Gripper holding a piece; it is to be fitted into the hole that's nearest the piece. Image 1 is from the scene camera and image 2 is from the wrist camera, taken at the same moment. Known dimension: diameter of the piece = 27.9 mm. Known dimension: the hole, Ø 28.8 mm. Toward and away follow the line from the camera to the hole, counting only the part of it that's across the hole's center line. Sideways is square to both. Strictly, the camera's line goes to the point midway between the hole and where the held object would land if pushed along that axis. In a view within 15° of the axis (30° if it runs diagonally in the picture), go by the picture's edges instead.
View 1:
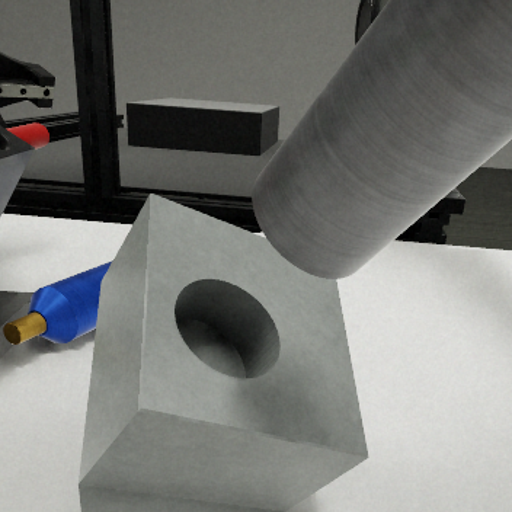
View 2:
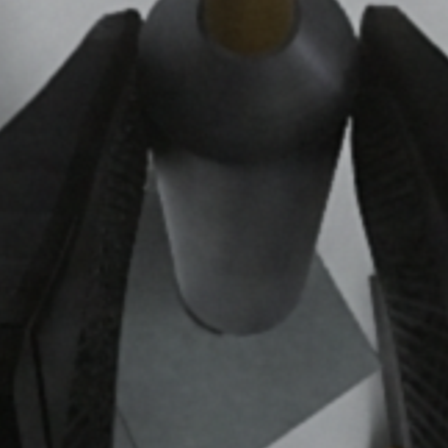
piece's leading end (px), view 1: (308, 223)
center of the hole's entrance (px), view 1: (229, 326)
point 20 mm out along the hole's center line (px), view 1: (272, 277)
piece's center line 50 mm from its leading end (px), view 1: (492, 27)
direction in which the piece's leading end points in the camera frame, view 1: [-0.51, 0.41, 0.76]
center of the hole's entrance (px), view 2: (230, 271)
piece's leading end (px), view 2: (242, 266)
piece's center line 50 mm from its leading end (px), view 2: (244, 188)
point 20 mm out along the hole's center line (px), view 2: (233, 263)
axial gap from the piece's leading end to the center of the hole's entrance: 35 mm
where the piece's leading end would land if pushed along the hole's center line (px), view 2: (236, 280)
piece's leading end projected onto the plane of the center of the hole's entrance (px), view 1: (228, 318)

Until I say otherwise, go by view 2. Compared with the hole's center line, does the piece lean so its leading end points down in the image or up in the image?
down

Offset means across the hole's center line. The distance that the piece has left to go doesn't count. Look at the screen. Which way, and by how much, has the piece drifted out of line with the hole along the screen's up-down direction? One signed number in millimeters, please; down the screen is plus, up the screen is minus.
+2 mm

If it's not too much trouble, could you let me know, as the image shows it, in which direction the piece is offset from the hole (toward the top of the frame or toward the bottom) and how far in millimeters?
Toward the bottom of the frame, 2 mm

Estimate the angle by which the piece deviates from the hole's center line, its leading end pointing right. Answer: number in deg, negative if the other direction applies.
2

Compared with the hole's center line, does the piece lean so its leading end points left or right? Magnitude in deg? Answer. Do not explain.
right, 2°
